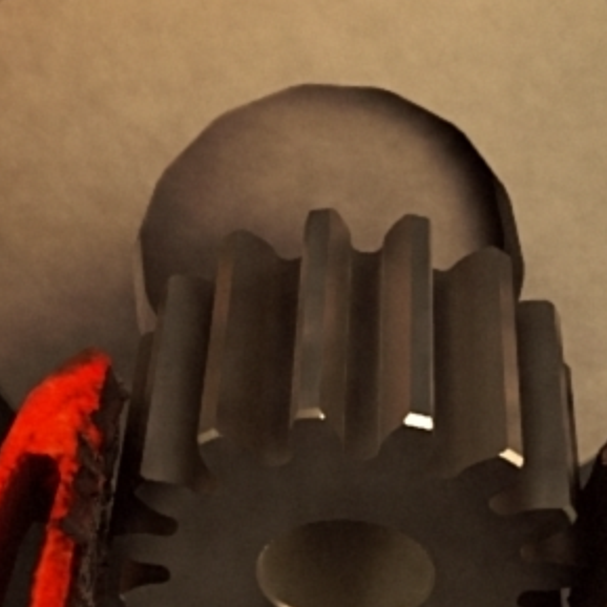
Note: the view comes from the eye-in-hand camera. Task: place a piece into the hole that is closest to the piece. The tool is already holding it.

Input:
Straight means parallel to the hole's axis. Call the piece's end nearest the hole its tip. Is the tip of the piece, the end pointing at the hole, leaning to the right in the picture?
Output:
Yes
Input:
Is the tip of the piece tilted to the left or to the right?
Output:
The tip is tilted to the right.
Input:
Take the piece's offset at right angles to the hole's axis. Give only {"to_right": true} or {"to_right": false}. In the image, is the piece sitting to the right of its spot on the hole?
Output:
{"to_right": true}
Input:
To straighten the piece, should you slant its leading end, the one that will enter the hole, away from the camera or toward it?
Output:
away
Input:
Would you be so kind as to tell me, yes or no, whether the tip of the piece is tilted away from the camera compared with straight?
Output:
No
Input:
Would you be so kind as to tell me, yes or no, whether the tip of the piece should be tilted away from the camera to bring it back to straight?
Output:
Yes
